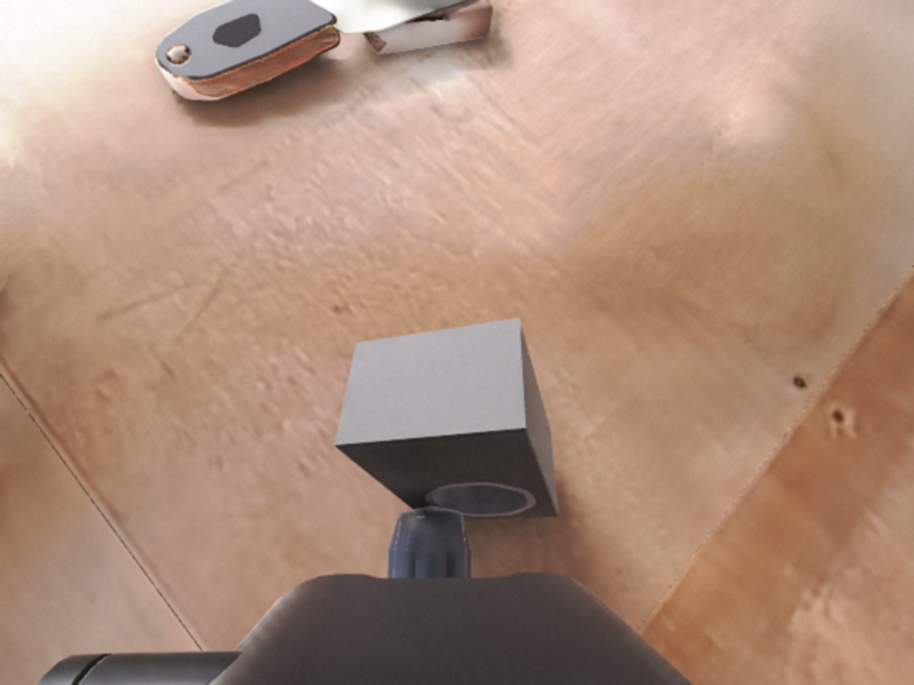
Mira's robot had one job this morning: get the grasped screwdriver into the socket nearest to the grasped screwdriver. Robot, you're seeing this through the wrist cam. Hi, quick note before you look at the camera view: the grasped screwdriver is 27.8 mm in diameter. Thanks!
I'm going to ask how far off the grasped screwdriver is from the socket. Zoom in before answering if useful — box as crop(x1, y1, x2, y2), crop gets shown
crop(280, 335, 630, 685)
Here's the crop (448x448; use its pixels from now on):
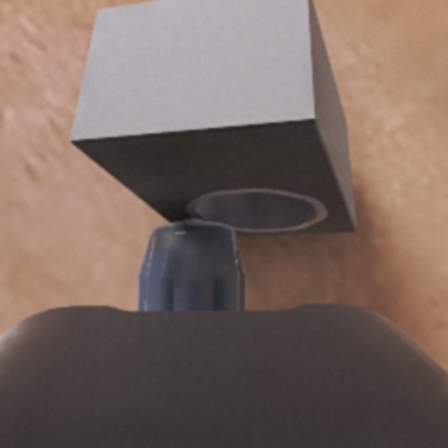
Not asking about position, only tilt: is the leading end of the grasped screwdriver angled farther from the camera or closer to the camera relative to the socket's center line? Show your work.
If it were straight, the grasped screwdriver would be seen about 74° from end-on
It's seen about 90° from end-on
Its back end leans 90 - 74 = 16° farther from the camera, so its leading end points closer to the camera
Answer: Closer
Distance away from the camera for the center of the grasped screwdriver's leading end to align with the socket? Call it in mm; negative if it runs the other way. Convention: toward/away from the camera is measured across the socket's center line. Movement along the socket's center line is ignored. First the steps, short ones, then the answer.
Leading end at (193,218), socket at (256,212)
Gap along the axis ≈ 2.0 mm
Pushed straight in, it lands at (193,211)
Its miss has a component of 1.3 px farther from the camera
Scale that way ≈ 1.1 px/mm
Offset = 1.3 / 1.1 = 1.2 mm
Answer: -1.2
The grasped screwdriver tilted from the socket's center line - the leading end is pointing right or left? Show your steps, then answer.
Leading end at (193,218)
10 mm back along its center line: (192,258)
If it were straight, that would be at (190,257)
The difference has a component of 1.6 px right
At about 3.75 px/mm, that's 1.6 / 3.75 = 0.4 mm
Its back end leans asin(0.4 / 10) = 2° that way, so its leading end points left
Answer: Left
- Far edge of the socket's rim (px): (253,229)
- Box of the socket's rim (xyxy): [195, 192, 318, 229]
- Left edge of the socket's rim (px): (195,209)
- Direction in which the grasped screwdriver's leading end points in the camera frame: [0.00, -0.94, 0.35]
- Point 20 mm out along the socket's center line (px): (256,292)
